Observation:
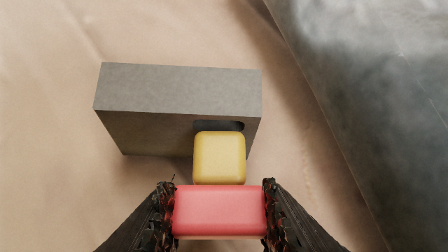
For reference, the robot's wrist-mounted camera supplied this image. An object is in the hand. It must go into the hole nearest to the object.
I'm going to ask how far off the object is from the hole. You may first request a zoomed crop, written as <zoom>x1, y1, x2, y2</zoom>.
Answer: <zoom>140, 82, 310, 252</zoom>
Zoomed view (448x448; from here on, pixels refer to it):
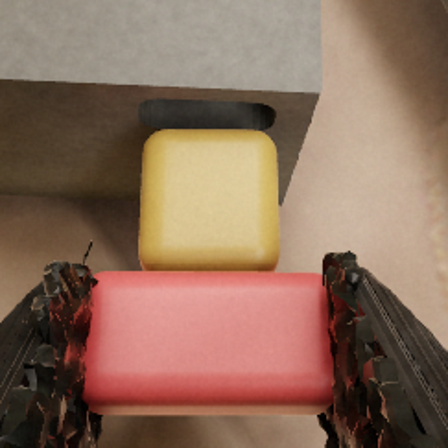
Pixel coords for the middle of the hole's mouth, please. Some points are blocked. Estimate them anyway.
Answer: [206, 116]
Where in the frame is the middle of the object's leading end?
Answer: [209, 135]
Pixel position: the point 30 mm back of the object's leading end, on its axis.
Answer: [209, 387]
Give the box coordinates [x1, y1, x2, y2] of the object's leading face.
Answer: [147, 121, 272, 148]
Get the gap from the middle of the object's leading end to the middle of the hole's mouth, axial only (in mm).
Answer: 1.8 mm
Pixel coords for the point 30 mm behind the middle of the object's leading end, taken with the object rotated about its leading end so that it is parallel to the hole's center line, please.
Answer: [201, 391]
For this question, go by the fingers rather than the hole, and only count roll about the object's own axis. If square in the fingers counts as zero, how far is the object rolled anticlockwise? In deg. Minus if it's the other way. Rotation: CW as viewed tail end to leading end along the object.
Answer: -1
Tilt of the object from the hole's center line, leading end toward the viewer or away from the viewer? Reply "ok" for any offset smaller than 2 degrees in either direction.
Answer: Away
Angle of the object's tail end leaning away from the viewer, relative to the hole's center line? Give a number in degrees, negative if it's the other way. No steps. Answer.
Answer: -4
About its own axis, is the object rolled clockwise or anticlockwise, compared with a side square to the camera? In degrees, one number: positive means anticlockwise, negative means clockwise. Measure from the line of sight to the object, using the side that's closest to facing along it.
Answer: 0
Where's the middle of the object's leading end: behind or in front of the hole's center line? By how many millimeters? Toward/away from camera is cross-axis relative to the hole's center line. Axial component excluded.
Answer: Behind, 1.8 mm
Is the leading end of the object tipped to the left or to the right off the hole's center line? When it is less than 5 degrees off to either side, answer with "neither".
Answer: neither
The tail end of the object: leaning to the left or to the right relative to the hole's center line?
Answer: Right
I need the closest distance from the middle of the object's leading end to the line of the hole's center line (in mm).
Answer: 1.8 mm
